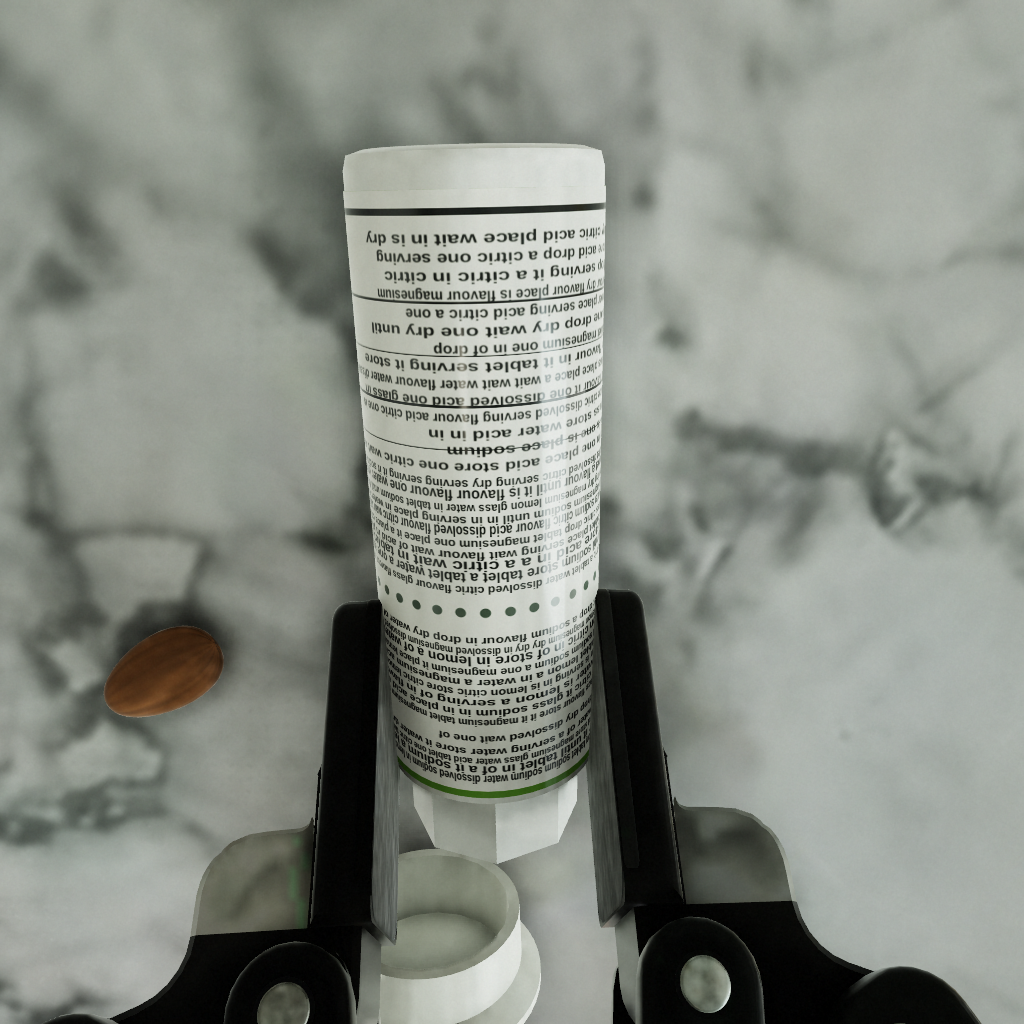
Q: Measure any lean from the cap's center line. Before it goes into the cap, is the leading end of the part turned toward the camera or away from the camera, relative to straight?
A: away

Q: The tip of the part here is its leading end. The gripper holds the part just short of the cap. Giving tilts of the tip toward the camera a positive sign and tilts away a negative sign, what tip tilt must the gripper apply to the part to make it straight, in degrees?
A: +7°

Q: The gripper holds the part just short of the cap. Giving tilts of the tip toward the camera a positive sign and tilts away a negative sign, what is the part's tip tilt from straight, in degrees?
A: -7°

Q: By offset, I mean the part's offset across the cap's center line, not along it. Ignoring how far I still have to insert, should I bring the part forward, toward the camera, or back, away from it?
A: I should bring it back.

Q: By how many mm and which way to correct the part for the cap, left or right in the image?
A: 10.8 mm left
